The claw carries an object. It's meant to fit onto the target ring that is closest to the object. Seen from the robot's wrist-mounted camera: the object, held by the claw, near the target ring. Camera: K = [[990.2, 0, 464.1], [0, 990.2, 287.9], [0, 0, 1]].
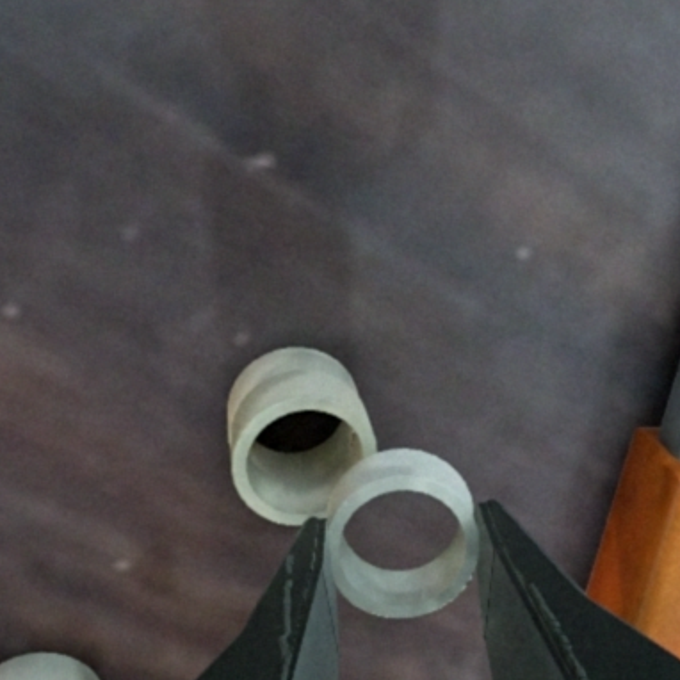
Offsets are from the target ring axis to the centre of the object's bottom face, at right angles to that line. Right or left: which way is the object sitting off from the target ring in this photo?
right

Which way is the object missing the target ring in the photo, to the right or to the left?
It's missing it to the right.

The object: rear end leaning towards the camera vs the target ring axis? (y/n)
Yes

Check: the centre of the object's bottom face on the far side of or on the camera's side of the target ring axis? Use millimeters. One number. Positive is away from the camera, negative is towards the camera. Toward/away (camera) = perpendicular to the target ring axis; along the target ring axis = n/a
8.7

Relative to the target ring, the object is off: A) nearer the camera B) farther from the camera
B

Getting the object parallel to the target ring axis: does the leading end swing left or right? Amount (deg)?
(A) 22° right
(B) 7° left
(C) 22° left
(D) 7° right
B

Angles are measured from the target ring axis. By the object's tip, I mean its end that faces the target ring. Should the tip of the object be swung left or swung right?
It should be swung left.

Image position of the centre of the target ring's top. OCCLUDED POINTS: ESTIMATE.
(305, 462)

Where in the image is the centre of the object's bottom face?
(400, 517)

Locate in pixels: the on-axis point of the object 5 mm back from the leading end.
(401, 533)

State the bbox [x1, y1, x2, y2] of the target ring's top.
[231, 396, 377, 526]

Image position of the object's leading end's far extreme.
(415, 581)

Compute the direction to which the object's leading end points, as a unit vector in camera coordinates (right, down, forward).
[-0.10, -0.23, 0.97]

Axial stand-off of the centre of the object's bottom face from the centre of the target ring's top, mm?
7.3 mm

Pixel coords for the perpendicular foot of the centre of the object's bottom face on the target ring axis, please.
(310, 488)

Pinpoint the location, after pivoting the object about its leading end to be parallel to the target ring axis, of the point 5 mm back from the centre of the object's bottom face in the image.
(406, 536)

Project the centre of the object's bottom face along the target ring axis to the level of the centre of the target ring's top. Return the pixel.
(391, 491)

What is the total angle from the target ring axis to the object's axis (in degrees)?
10°
